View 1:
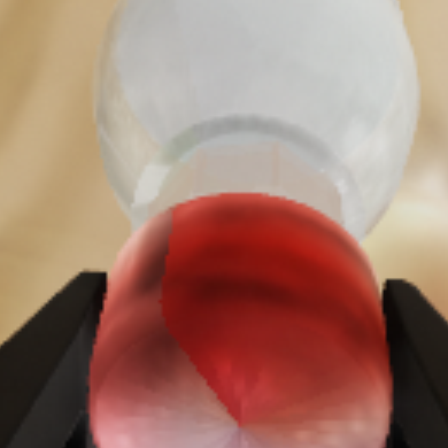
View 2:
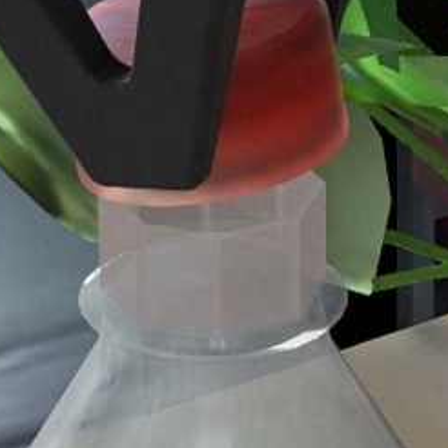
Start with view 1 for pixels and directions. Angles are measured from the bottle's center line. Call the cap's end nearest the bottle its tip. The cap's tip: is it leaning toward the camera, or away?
toward
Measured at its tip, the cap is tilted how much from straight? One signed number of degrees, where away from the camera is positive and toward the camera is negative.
-10.0°
